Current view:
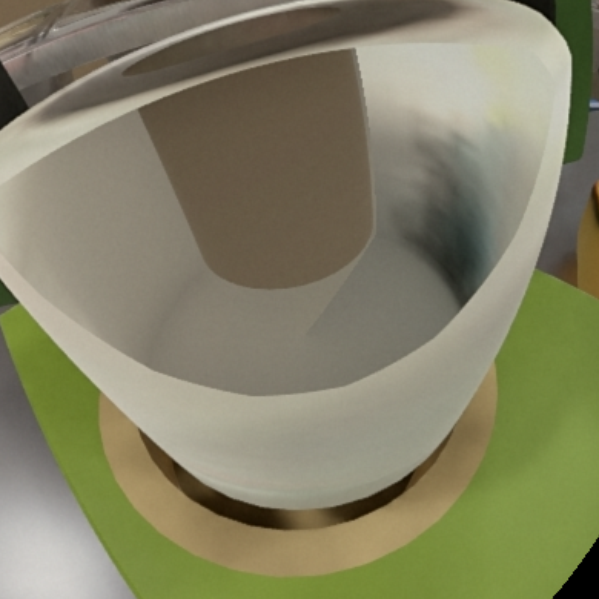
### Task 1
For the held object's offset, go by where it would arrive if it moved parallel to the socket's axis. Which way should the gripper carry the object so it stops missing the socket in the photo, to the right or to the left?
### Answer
It should carry it to the left.
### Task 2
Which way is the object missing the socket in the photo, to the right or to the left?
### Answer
It's missing it to the right.
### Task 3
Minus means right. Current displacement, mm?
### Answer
-1 mm
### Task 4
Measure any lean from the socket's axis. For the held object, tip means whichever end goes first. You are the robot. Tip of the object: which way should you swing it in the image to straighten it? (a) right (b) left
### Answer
b
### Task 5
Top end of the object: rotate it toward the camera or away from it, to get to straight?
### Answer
Away
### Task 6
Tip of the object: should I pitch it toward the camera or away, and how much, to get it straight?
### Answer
Toward, 4°
